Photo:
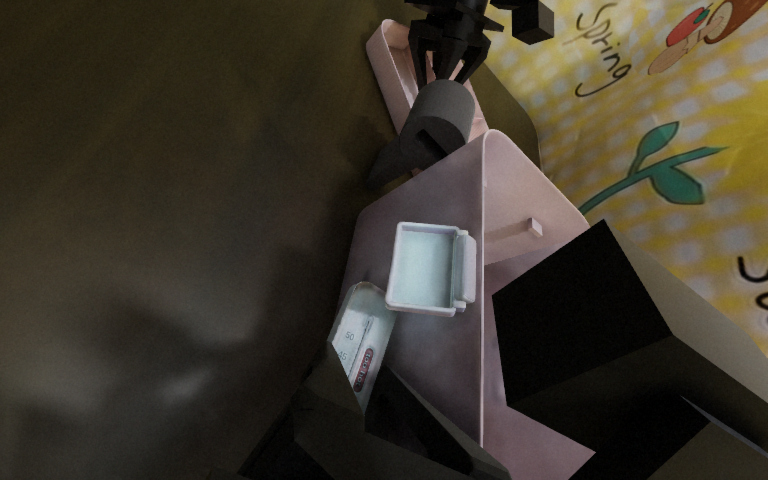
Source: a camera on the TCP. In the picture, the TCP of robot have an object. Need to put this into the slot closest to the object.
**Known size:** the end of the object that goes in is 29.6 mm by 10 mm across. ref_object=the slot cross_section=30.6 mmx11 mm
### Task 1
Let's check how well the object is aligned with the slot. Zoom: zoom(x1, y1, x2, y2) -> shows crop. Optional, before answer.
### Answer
zoom(270, 70, 640, 440)
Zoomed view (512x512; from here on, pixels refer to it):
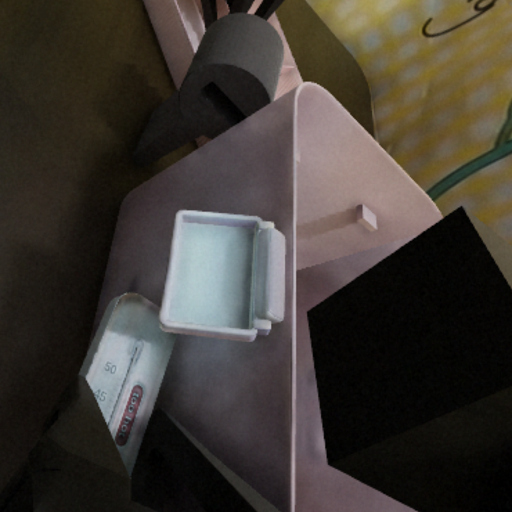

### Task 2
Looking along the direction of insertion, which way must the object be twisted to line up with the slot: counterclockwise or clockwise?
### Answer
clockwise

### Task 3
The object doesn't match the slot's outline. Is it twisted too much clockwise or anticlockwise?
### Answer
anticlockwise

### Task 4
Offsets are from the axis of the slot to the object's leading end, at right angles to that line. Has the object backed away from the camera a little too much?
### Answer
Yes

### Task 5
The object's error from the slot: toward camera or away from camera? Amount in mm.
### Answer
Away from camera, 4.9 mm.

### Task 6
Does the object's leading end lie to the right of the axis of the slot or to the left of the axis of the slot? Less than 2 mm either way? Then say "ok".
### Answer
left

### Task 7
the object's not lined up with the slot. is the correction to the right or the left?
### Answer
to the right

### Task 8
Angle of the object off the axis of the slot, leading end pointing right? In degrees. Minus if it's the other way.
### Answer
1

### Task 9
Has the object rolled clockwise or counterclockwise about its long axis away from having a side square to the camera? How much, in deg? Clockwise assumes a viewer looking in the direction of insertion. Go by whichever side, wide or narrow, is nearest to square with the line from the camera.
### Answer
26° clockwise

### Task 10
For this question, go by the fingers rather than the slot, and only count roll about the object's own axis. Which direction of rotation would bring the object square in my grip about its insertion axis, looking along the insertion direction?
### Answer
Counterclockwise

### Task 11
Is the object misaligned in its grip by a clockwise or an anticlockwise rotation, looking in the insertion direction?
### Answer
Clockwise
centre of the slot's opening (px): x=223, y=105
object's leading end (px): x=147, y=305
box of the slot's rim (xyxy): [197, 80, 249, 129]
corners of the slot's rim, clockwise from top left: x=197, y=91, x=212, y=80, x=249, y=119, x=234, y=129
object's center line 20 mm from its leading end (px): x=130, y=350
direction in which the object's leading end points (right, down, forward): [0.31, -0.78, 0.54]
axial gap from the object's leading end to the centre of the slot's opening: 128.6 mm
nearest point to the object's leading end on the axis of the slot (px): x=157, y=302
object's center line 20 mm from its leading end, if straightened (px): x=132, y=349
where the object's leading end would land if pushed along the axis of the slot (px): x=215, y=110
